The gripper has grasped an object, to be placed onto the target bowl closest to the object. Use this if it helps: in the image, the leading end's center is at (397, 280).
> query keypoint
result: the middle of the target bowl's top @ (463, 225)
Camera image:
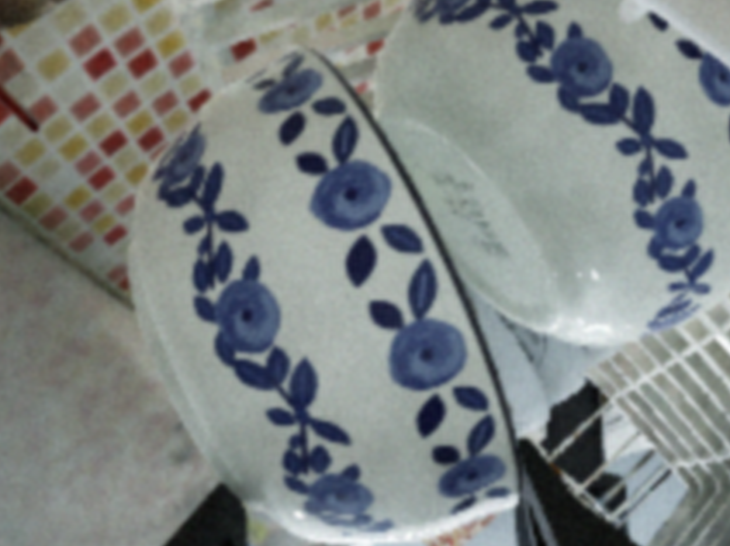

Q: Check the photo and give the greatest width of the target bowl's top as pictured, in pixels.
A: 283 px
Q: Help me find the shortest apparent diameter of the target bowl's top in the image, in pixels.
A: 91 px
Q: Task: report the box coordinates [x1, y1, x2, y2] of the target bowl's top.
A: [374, 107, 564, 335]
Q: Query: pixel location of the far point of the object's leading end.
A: (375, 299)
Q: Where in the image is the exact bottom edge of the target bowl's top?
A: (548, 336)
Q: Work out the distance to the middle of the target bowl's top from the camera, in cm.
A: 21.0 cm
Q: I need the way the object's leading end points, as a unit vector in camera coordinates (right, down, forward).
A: [0.90, -0.43, 0.12]
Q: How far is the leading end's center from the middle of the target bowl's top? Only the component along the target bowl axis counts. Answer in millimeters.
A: 28 mm
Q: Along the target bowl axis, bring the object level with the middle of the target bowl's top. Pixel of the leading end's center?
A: (464, 226)
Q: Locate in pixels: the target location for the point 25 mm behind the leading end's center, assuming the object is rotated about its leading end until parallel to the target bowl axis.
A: (334, 331)
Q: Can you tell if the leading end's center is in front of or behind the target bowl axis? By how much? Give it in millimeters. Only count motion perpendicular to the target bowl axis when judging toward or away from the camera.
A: Unclear from this view: somewhere between 3 mm in front and 12 mm behind. I'd look again from closer, or from another side.
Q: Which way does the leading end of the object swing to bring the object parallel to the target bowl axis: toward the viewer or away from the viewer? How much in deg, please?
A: away, 2°
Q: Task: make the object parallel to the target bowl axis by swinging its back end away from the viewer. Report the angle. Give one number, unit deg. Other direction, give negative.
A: -2
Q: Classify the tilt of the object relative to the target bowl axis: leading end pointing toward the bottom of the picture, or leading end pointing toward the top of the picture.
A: down
